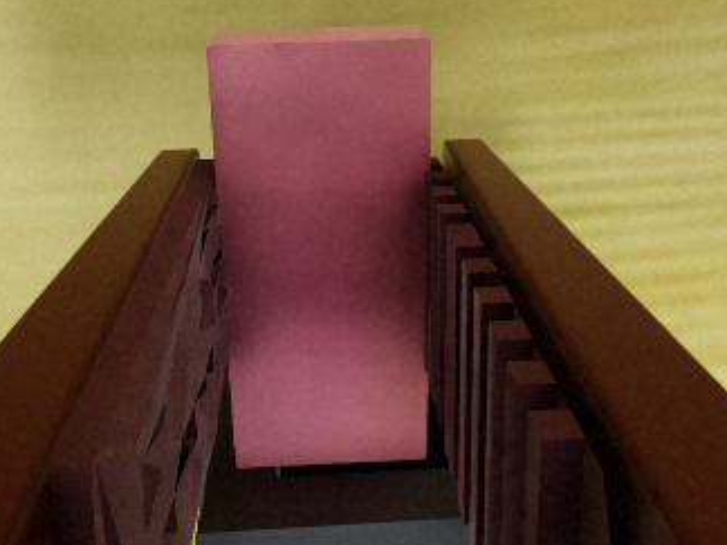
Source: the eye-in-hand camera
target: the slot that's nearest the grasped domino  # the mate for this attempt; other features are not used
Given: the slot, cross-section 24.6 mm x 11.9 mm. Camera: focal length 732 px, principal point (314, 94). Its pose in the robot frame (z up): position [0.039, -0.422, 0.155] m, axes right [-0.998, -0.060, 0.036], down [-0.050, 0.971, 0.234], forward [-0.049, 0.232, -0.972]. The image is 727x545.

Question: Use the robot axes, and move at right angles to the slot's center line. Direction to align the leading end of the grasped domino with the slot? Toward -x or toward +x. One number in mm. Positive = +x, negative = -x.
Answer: -6

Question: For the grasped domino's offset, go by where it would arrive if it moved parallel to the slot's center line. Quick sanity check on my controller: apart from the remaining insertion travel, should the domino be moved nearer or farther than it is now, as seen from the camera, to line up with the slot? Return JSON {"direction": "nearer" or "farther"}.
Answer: {"direction": "farther"}

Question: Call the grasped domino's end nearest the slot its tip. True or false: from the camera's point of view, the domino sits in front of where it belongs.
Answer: True

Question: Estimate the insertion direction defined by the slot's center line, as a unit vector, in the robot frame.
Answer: [-0.09, 1.00, 0.00]

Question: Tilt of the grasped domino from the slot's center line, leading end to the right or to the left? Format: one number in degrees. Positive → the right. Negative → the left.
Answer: -0.1

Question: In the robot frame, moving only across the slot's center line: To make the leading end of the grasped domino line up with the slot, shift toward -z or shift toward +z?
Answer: -z

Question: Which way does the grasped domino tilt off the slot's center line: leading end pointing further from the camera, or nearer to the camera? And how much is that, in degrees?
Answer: further, 2.0°

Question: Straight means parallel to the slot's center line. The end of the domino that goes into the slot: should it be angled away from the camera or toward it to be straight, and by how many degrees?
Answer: Toward the camera, 2.0°

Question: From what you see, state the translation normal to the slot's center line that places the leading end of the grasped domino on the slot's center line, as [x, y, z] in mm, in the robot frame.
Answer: [-6.4, -0.6, -1.6]

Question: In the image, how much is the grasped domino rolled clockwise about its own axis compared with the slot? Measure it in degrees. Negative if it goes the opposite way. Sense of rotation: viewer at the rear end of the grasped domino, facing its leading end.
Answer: +0.6

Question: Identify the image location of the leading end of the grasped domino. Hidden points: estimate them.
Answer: (330, 439)

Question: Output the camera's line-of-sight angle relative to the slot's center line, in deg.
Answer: 51.6°

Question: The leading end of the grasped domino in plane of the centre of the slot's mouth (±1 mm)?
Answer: yes

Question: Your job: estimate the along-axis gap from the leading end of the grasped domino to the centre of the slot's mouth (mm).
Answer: 1 mm

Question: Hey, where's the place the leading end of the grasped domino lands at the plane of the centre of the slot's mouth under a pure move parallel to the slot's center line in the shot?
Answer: (330, 444)

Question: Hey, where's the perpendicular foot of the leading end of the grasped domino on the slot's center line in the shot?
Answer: (386, 427)
